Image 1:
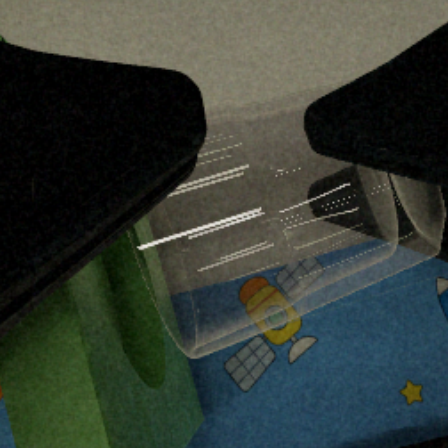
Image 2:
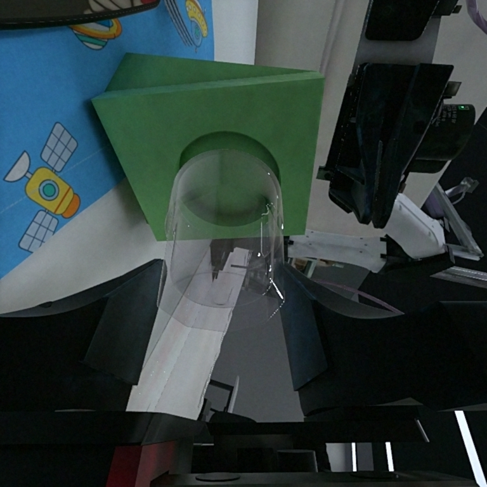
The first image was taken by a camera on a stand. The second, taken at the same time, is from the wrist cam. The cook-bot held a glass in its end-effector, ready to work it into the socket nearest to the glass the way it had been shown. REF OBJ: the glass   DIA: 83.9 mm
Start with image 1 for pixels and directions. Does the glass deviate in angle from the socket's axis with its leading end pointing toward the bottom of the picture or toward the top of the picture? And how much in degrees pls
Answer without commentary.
1 deg down
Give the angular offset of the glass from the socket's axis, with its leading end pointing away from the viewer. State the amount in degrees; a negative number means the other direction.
2
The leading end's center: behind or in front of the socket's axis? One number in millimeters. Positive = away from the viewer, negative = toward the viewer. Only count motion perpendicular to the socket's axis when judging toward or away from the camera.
1.0
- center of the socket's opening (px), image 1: (126, 270)
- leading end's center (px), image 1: (158, 244)
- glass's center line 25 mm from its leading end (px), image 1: (225, 222)
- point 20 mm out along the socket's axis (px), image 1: (180, 254)
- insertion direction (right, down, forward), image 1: [-0.96, 0.29, 0.04]
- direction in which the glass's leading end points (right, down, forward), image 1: [-0.95, 0.30, 0.07]
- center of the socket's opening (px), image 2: (227, 186)
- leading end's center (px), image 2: (227, 201)
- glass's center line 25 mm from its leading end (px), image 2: (225, 221)
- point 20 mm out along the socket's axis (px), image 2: (225, 200)
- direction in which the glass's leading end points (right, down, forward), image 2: [-0.01, -0.71, 0.71]
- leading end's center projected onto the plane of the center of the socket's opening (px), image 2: (228, 192)
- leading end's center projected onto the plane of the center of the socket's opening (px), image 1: (122, 255)
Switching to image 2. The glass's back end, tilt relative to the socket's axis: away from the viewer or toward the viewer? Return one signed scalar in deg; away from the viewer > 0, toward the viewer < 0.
1
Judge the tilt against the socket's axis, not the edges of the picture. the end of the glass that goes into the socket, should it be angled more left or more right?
right
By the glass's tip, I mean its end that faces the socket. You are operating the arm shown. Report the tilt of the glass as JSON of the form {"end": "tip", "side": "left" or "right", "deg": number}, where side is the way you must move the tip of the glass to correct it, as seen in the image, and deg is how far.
{"end": "tip", "side": "right", "deg": 2}
